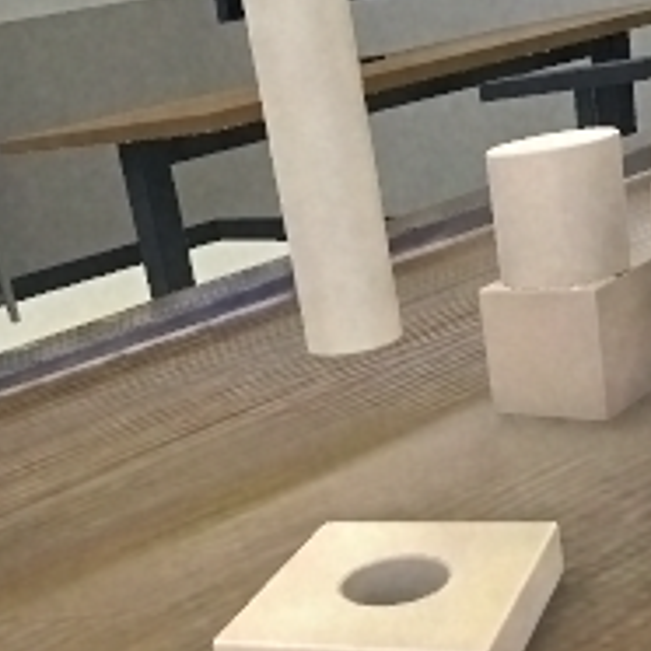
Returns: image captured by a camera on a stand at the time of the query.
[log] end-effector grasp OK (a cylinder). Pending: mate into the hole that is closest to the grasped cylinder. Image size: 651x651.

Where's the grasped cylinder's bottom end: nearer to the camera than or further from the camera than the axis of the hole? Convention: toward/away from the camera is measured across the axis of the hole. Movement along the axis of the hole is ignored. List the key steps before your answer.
Leading end at [355, 342], hole at [394, 579]
Gap along the axis ≈ 35.9 mm
Pushed straight in, it lands at [390, 550]
Its miss has a component of 28.6 px further from the camera
Scale that way ≈ 2.51 px/mm
Offset = 28.6 / 2.51 = 11.4 mm
Answer: further

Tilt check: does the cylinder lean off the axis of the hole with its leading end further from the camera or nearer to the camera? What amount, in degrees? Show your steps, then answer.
If it were straight, the cylinder would be seen about 76° from end-on
It's seen about 77° from end-on
Its top leans 77 - 76 = 1° further from the camera, so its leading end points nearer to the camera
Answer: 1 degree nearer
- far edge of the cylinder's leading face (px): [353, 332]
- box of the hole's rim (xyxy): [341, 555, 449, 604]
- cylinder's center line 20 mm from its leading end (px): [332, 214]
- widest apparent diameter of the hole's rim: 109 px
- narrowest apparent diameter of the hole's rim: 45 px
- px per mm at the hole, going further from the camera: 2.7
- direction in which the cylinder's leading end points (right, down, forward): [0.20, 0.92, 0.34]
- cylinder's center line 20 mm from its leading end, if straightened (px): [333, 214]
